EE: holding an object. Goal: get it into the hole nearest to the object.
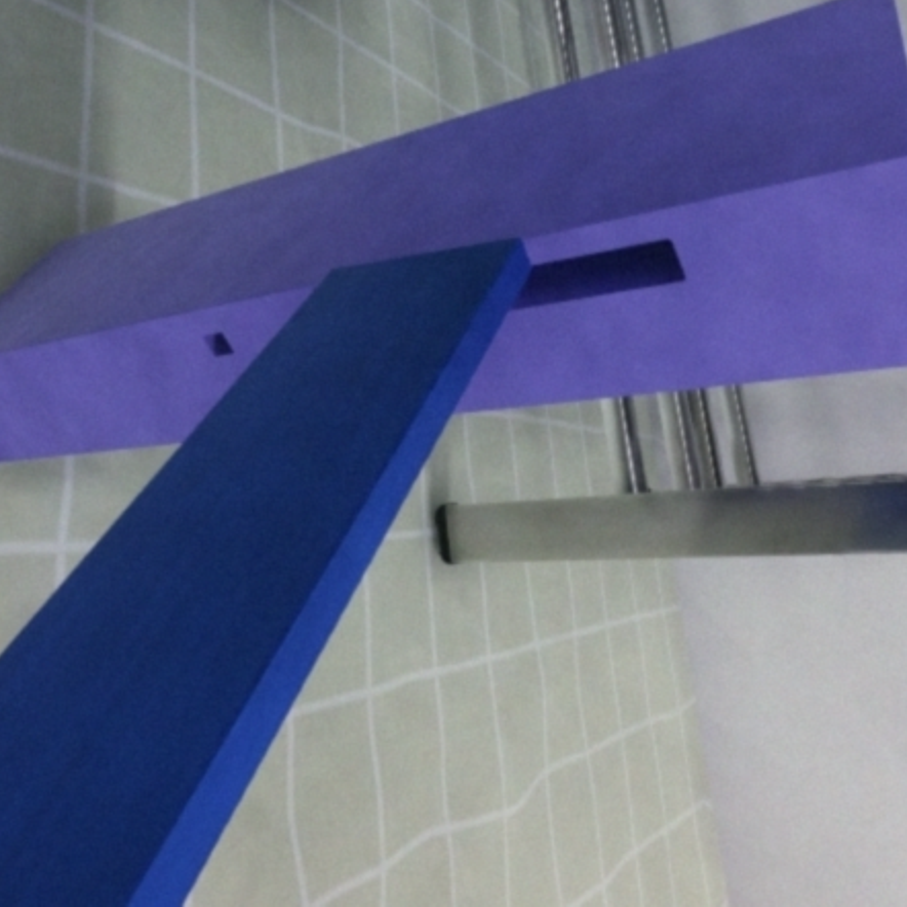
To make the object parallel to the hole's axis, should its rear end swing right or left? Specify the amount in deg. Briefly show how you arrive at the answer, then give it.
Leading end at [426, 268]
50 mm back along its center line: [163, 637]
If it were straight, that would be at [207, 672]
The difference has a component of 53.3 px left
At about 14.28 px/mm, that's 53.3 / 14.28 = 3.7 mm
Its rear end leans asin(3.7 / 50) = 4° that way, so its leading end points right
So: right, 4°

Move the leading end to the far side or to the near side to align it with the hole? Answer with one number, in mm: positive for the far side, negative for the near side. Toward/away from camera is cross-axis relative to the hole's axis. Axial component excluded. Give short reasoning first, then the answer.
Leading end at [426, 268], hole at [572, 279]
Gap along the axis ≈ 18.0 mm
Pushed straight in, it lands at [470, 186]
Its miss has a component of 47.3 px to the near side
Scale that way ≈ 6.55 px/mm
Offset = 47.3 / 6.55 = 7.2 mm
So: 7.2

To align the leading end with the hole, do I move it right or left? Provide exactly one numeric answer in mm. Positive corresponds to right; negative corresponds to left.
16.0

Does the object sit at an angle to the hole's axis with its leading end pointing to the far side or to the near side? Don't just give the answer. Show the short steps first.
If it were straight, the object would be seen about 40° from end-on
It's seen about 39° from end-on
Its rear end leans 40 - 39 = 1° to the near side, so its leading end points to the far side
So: far side

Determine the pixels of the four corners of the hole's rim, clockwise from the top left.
[470, 277], [670, 237], [687, 280], [488, 314]

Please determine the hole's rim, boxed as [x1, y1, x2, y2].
[470, 237, 687, 314]

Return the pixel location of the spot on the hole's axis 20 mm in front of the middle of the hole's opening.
[539, 382]

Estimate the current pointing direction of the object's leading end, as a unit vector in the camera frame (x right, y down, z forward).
[0.45, -0.50, 0.74]

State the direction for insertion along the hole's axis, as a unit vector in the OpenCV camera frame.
[0.39, -0.55, 0.74]

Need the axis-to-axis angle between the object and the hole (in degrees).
5°
